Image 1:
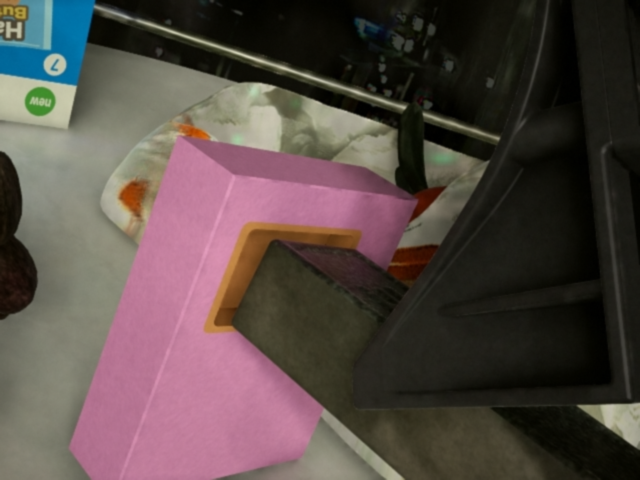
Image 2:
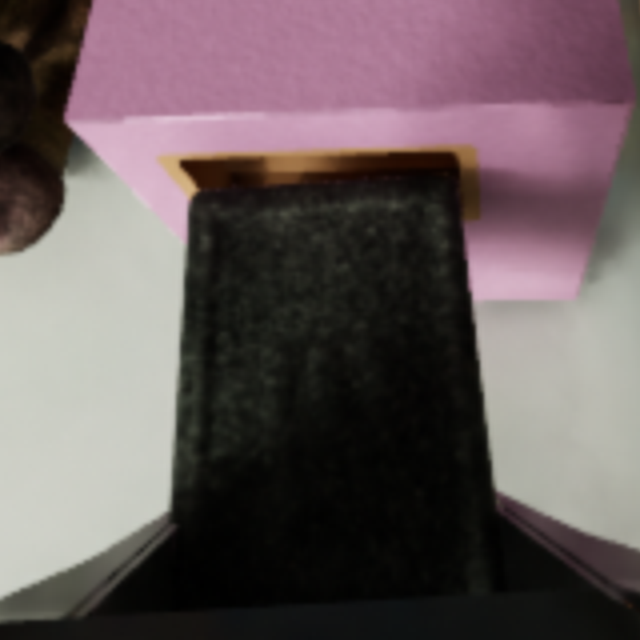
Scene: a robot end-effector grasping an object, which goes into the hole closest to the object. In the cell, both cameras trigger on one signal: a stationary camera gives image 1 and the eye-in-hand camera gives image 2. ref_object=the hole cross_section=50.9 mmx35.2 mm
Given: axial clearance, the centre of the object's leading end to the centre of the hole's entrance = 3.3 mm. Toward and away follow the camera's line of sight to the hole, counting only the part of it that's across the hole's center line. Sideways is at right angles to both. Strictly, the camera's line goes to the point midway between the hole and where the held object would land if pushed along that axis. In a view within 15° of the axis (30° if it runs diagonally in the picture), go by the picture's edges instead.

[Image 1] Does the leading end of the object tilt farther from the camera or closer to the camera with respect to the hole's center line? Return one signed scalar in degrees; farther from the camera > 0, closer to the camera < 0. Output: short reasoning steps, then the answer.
Leading end at (294, 283)
50 mm back along its center line: (405, 370)
If it were straight, that would be at (400, 367)
The difference has a component of 5.9 px farther from the camera
At about 1.54 px/mm, that's 5.9 / 1.54 = 3.8 mm
Its back end leans asin(3.8 / 50) = 4° that way, so its leading end points closer to the camera
Final answer: -4

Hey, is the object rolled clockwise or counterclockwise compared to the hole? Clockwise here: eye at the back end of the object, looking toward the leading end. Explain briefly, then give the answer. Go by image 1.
Across its leading end, its midline runs from (273, 323) to (315, 242)
Matched to the hole, that would run from (276, 323) to (312, 241)
So it's rolled about 5° clockwise
Final answer: clockwise

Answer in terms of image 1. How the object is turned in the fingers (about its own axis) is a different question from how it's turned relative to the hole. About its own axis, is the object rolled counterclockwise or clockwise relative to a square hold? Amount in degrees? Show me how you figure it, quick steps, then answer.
Across its leading end, its midline runs from (273, 323) to (315, 242)
Square in the fingers, that would run from (271, 323) to (317, 242)
So it's rolled about 4° counterclockwise
Final answer: 4 deg counterclockwise
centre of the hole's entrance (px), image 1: (287, 278)
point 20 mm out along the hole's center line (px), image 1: (326, 309)
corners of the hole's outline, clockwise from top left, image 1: (250, 228), (355, 235), (318, 321), (211, 326)
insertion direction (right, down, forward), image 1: [-0.65, -0.47, 0.60]
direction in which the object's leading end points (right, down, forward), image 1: [-0.68, -0.49, 0.54]
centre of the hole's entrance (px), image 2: (329, 190)
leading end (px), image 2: (329, 206)
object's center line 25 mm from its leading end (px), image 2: (333, 348)
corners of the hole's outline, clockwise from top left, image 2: (174, 159), (457, 150), (464, 217), (225, 223)
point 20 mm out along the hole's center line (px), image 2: (324, 298)
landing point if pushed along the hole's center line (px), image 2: (329, 190)
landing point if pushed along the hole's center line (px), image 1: (288, 278)

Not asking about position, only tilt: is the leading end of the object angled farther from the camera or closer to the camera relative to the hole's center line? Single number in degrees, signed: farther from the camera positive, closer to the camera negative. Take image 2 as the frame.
-1

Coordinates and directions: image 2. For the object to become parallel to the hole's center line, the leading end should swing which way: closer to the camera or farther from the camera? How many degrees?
1 deg farther
